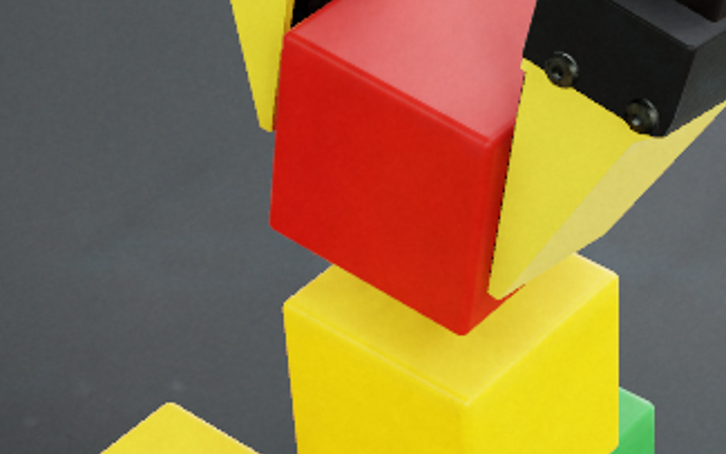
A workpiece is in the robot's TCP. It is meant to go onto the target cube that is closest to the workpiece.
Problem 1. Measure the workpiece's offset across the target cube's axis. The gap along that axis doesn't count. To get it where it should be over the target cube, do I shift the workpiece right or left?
right
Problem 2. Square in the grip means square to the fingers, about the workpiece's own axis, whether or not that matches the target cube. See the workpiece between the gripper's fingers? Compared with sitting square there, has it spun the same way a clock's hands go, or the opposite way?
It has spun the opposite way to a clock's hands, by 2°.
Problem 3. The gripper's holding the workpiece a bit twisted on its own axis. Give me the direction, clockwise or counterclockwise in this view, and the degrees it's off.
Counterclockwise, 2°
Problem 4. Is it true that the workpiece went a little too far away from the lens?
Yes
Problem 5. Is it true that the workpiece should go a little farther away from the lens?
No
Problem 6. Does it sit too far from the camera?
Yes.
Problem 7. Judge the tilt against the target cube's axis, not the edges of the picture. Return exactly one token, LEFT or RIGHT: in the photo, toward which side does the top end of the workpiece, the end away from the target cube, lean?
RIGHT
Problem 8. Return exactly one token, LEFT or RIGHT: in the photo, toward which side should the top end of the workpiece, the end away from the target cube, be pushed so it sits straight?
LEFT
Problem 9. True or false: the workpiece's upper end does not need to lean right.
true
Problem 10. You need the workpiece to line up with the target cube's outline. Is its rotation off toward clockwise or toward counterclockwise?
It's off toward counterclockwise.
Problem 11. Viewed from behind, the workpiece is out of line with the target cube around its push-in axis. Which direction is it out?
Counterclockwise
